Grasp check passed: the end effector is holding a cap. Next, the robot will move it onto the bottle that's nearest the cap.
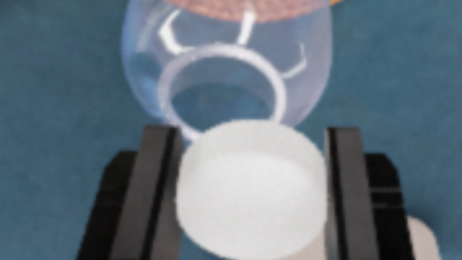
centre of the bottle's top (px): (222, 101)
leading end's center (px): (253, 177)
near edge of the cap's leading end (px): (260, 118)
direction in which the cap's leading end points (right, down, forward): [0.00, -0.68, 0.73]
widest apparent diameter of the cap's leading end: 148 px
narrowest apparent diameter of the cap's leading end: 109 px
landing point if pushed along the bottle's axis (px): (257, 110)

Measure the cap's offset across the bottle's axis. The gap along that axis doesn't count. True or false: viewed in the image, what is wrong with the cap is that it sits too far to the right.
True

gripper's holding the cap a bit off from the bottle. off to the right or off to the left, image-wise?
to the right
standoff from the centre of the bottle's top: 22.7 mm
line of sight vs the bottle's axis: 38.4°
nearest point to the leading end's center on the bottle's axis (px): (215, 168)
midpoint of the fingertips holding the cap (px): (253, 178)

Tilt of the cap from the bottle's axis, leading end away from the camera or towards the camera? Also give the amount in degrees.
2.4° away

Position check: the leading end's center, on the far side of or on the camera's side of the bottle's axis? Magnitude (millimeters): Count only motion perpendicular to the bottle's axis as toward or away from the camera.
2.0 mm to the far side

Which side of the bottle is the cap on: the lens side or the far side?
the far side
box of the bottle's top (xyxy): [156, 45, 287, 149]
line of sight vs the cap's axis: 42.5°
